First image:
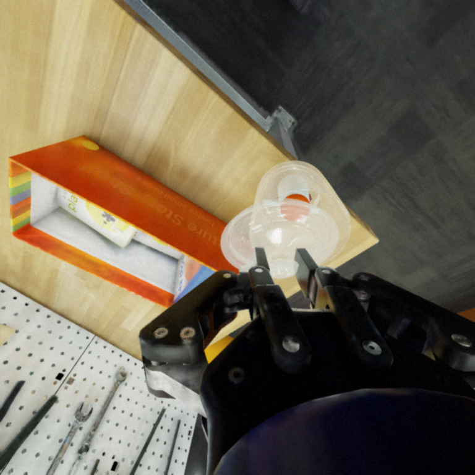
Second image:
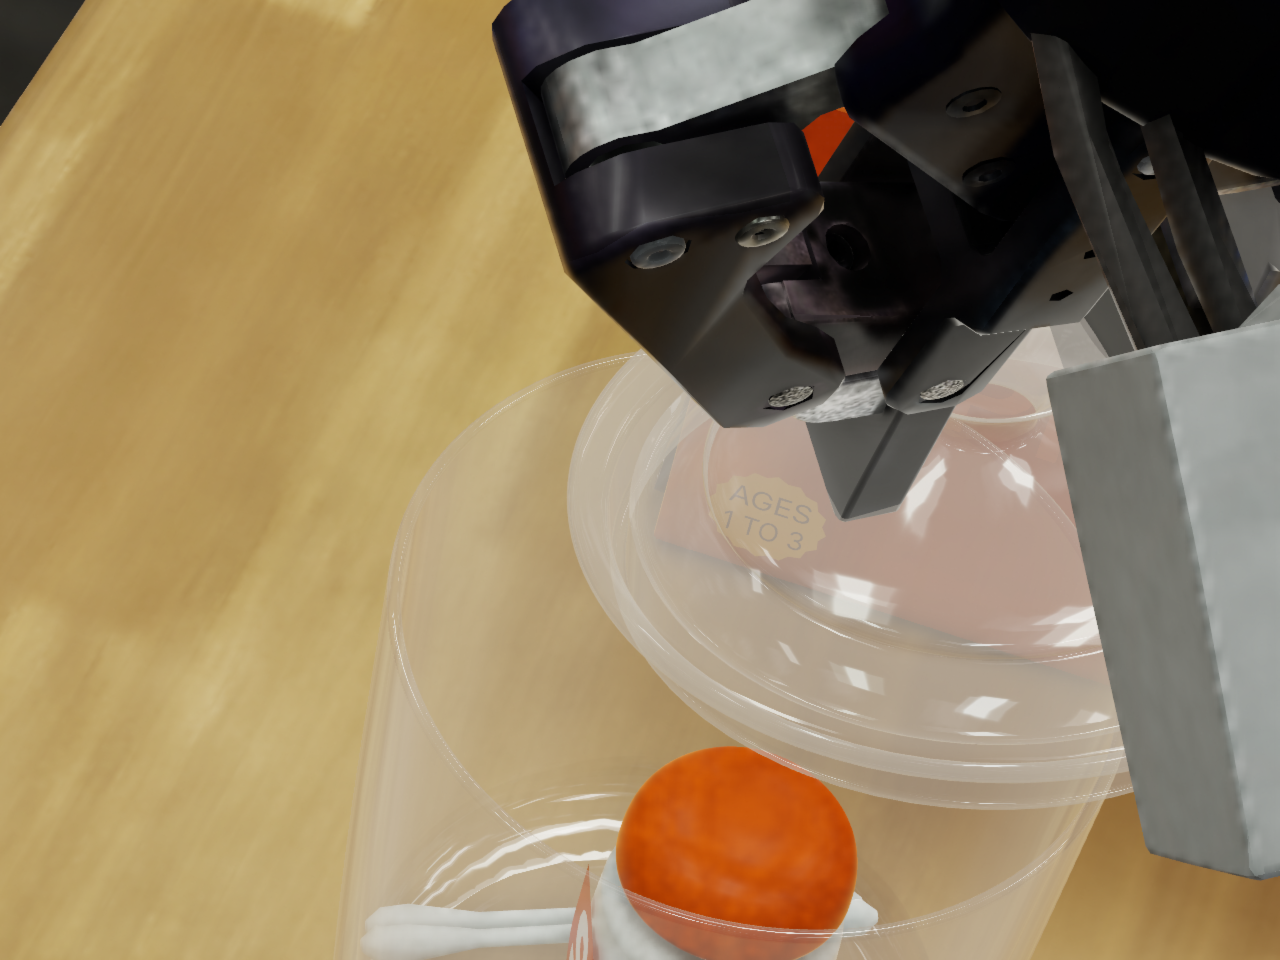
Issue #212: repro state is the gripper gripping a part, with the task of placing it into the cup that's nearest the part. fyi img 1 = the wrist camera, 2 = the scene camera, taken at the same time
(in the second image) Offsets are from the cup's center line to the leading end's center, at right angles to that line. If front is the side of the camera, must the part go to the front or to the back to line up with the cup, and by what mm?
To the front, 6.1 mm.

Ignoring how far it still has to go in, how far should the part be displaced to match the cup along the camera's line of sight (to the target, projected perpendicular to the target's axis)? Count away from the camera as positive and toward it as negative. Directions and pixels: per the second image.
-6.1 mm

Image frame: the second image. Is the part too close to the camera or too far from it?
Too far

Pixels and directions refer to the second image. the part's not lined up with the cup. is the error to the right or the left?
to the right

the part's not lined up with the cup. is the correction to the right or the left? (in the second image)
to the left

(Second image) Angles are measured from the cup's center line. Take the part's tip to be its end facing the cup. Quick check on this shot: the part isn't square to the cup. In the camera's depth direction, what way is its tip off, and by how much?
Toward the camera, 7°

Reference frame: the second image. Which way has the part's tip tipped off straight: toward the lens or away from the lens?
Toward the lens, by 7°.

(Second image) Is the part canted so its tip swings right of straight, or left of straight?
Right

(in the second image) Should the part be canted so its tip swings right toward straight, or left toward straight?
Left

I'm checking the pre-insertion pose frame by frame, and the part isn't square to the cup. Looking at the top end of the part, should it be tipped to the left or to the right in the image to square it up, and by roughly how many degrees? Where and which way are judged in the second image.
To the right, about 11°
